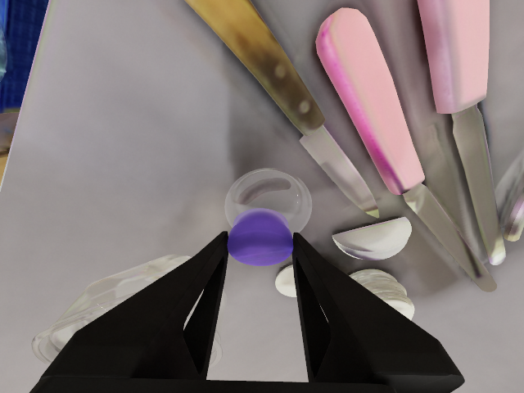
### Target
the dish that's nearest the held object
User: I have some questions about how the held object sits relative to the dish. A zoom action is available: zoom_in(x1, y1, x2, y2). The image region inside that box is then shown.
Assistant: zoom_in(170, 130, 340, 300)
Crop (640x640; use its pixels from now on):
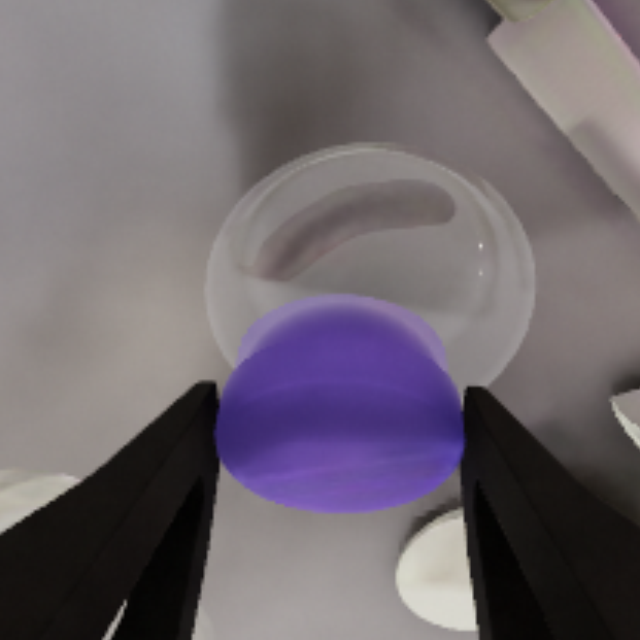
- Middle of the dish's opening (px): (370, 300)
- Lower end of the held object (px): (341, 365)
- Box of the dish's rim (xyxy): [215, 153, 525, 421]
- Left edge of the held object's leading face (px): (238, 366)
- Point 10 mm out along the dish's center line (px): (372, 329)
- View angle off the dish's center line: 30°
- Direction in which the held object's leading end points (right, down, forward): [0.02, -0.68, 0.73]
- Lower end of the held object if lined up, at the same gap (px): (371, 318)
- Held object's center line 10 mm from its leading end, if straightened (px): (342, 400)
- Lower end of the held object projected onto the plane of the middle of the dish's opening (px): (341, 345)
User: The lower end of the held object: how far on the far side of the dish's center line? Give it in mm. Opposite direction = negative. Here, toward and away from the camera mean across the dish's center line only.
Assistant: 9.5
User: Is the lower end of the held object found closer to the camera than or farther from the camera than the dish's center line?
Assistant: Farther
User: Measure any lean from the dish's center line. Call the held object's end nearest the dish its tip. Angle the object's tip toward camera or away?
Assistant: away
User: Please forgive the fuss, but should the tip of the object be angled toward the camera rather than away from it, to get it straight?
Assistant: No
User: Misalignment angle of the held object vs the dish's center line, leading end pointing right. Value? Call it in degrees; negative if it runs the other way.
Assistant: 2
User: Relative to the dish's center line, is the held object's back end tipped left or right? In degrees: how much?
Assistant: 2° left
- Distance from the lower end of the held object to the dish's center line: 11.1 mm
